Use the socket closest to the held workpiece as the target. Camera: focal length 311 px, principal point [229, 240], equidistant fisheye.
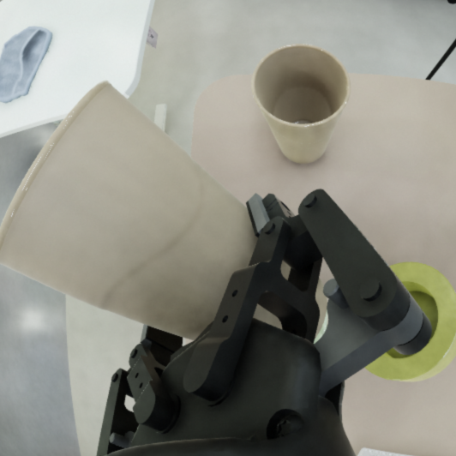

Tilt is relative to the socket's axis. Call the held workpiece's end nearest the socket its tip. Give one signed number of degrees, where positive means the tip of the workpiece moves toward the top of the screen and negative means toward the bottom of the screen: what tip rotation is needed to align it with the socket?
5
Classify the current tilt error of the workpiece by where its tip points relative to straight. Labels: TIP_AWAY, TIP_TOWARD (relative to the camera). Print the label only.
TIP_TOWARD
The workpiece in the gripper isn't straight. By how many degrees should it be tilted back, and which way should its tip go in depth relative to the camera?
3°, tip away from the camera
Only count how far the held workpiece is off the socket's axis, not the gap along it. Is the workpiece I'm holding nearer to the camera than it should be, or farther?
It's farther than it should be.
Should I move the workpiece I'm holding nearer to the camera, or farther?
I should move it nearer.
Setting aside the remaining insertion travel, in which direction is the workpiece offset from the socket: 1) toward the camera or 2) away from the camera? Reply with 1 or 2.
2
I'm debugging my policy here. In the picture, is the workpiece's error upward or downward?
Downward
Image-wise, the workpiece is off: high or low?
Low
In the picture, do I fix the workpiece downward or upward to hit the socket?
Fix it upward in the picture.
